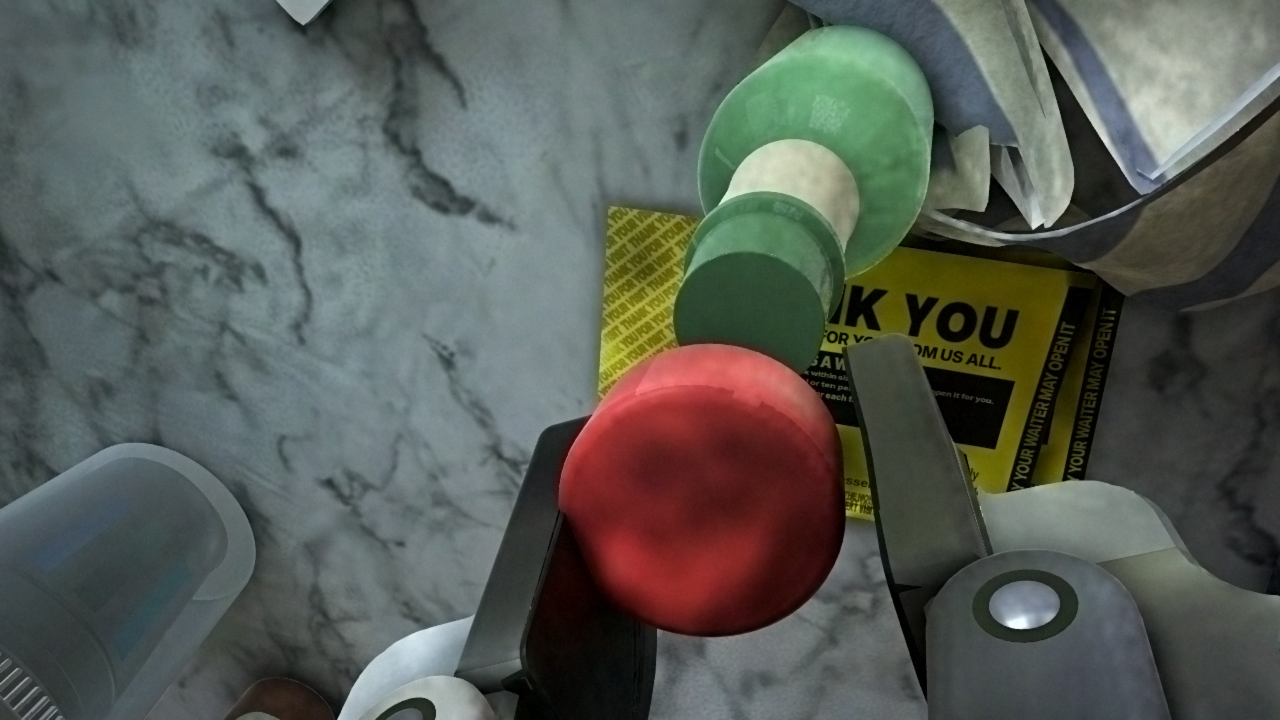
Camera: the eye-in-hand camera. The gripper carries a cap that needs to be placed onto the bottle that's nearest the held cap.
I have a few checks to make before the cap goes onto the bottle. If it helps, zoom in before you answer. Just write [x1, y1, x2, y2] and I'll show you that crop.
[450, 160, 970, 680]
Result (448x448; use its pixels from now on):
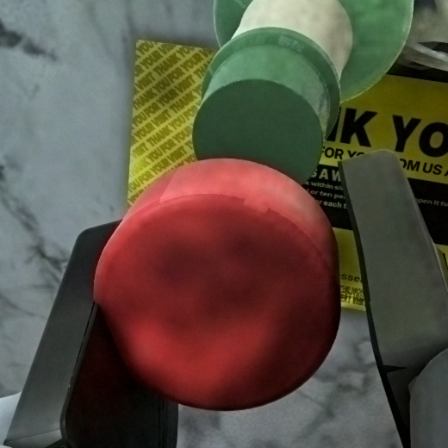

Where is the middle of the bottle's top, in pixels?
x=256, y=141

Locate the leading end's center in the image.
x=226, y=260

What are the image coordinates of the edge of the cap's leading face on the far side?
x=200, y=353

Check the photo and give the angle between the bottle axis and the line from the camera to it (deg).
24 deg

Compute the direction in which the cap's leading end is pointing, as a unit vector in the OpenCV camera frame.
[0.18, -0.30, 0.94]

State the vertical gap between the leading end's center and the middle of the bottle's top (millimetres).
35.7 mm

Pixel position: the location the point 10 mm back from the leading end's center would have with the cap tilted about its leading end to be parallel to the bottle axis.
x=213, y=308

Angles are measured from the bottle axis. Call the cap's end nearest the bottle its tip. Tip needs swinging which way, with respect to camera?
Toward the camera.

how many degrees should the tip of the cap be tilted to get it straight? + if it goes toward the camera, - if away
+8°

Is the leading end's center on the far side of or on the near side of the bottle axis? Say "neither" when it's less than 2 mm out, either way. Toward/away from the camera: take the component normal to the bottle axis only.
neither

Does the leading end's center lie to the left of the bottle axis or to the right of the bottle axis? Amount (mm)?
Right, 0.4 mm

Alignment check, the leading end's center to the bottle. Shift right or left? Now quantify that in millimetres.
Left, 0.4 mm
